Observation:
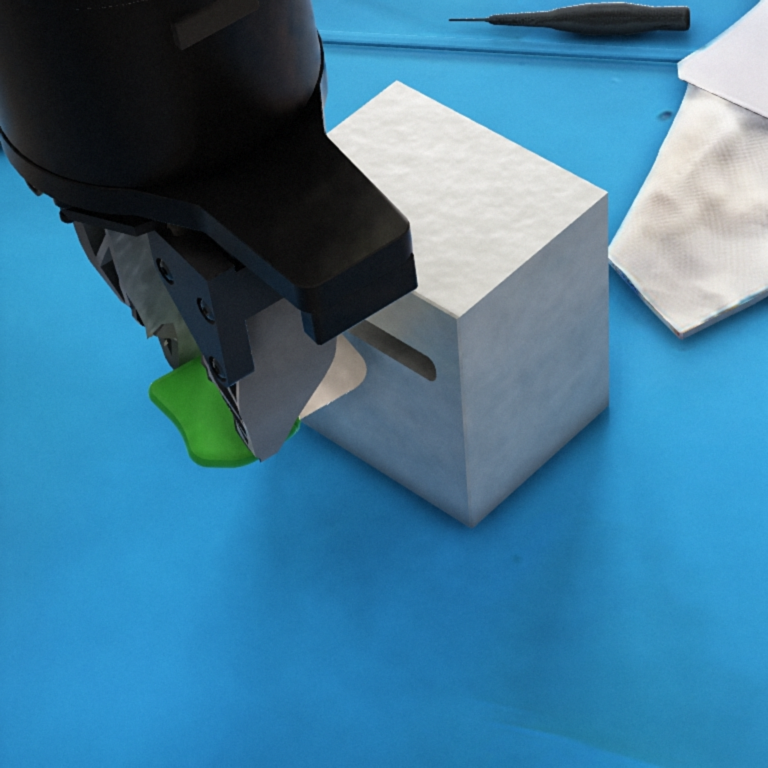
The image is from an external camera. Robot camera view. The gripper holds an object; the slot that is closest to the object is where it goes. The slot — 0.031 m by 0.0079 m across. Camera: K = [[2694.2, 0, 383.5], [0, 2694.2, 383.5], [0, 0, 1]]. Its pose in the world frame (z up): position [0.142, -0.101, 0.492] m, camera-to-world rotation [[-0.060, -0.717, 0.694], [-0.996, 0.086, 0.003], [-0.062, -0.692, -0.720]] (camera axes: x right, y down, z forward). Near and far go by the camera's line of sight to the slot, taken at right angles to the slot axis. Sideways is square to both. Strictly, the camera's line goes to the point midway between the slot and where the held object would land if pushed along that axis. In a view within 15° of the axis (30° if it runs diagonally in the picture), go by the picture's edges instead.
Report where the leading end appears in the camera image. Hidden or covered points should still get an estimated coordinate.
(344, 337)
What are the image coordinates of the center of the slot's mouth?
(386, 343)
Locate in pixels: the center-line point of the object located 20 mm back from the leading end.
(276, 378)
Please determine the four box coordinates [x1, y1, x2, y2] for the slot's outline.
[335, 302, 437, 385]
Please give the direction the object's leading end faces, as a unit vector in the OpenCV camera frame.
[0.79, -0.48, 0.39]
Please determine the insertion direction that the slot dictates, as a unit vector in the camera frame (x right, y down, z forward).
[0.67, -0.56, 0.48]
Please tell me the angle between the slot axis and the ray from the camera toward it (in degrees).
60°
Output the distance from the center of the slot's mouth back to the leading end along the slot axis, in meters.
0.0023 m
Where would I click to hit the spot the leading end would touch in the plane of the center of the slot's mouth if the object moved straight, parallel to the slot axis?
(351, 331)
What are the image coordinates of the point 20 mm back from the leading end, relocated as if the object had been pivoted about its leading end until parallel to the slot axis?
(286, 385)
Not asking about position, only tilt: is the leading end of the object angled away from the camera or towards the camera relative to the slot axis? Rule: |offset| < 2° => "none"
Towards
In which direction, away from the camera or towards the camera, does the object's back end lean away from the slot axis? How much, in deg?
Away, 6°
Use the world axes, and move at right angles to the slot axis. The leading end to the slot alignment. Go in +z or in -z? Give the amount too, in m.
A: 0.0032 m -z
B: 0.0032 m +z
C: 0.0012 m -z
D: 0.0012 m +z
B
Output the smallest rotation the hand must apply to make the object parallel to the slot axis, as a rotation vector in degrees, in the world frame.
[0, 0, 10]
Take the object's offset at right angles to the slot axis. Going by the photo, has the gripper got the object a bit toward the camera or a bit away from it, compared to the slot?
A bit away from the camera, 9.2 mm.
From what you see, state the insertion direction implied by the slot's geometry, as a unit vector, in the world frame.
[0.70, -0.71, 0.00]
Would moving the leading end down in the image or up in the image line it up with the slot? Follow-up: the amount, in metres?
Down, 0.0072 m
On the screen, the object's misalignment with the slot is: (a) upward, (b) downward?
(a) upward
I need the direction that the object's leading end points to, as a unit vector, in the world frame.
[0.57, -0.82, 0.00]
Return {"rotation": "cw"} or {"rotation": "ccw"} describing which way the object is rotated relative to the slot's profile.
{"rotation": "cw"}
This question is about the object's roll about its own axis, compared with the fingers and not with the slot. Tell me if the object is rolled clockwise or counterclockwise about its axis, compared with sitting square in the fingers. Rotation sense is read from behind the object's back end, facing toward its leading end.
Clockwise
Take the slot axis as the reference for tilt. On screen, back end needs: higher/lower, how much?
Lower, 8°
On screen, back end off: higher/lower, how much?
Higher, 8°
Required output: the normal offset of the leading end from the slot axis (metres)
0.0117 m
